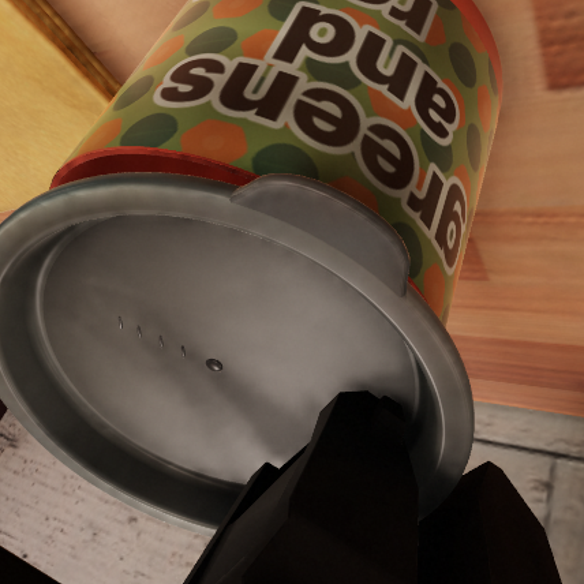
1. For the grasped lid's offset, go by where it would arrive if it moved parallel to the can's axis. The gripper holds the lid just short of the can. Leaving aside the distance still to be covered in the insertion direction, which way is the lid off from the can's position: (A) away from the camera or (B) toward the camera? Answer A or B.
B
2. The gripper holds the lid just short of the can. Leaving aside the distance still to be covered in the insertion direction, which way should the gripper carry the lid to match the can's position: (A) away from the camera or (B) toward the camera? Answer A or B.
A
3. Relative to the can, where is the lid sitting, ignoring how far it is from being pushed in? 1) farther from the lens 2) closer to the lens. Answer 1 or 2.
2
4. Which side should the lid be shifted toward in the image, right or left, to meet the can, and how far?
Left, 2.7 mm
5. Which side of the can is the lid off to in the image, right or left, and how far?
Right, 2.7 mm
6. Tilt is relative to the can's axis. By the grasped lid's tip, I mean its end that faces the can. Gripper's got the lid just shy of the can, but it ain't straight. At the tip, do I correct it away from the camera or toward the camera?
Toward
